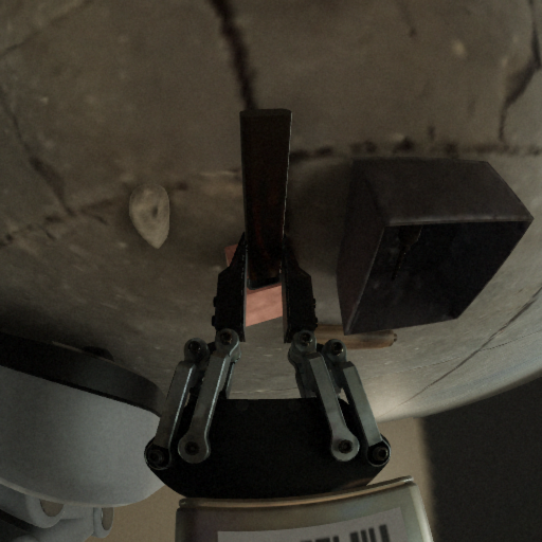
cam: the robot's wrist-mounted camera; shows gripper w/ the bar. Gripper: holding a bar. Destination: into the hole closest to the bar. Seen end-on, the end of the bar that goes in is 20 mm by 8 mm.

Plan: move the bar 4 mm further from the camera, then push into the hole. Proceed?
No. Roll the bar 6° anticlockwise, as seen from its back end. Then make that move, and slide it straight in.
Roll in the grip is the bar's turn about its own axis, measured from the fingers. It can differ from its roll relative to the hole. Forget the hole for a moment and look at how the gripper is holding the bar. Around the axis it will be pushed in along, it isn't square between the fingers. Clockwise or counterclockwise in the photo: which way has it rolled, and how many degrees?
counterclockwise, 11 degrees
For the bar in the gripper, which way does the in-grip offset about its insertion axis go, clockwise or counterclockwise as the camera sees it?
counterclockwise
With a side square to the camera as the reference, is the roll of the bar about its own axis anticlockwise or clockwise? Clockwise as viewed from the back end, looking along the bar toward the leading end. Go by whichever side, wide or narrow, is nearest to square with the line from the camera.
anticlockwise
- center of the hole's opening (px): (264, 280)
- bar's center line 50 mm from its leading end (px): (264, 211)
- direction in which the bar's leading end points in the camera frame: [-0.03, 0.61, 0.79]
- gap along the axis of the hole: 13 mm
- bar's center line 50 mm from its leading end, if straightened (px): (263, 212)
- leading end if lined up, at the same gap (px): (264, 268)
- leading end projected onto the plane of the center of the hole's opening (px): (264, 285)
